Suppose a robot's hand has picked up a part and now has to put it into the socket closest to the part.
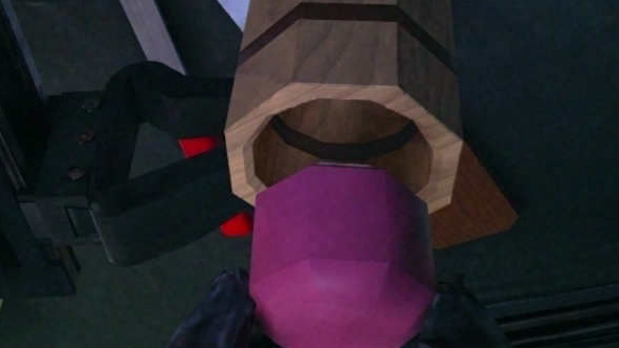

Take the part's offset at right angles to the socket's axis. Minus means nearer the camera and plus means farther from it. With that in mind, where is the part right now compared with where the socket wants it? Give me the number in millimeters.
-7.3 mm
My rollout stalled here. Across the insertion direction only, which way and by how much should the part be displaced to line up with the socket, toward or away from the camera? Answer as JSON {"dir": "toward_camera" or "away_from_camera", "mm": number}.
{"dir": "away_from_camera", "mm": 7.3}
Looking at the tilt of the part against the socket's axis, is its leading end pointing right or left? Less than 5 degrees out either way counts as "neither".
neither
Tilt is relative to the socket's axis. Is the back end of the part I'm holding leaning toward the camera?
No.
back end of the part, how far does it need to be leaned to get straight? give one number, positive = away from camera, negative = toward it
-2°
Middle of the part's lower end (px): (337, 197)
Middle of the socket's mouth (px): (341, 168)
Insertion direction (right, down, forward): [0.09, -0.75, 0.65]
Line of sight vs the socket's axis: 49 degrees
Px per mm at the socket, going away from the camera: 3.5
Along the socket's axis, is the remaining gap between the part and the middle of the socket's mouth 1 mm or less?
No
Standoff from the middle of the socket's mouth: 12.7 mm
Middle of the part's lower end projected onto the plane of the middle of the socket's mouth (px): (341, 141)
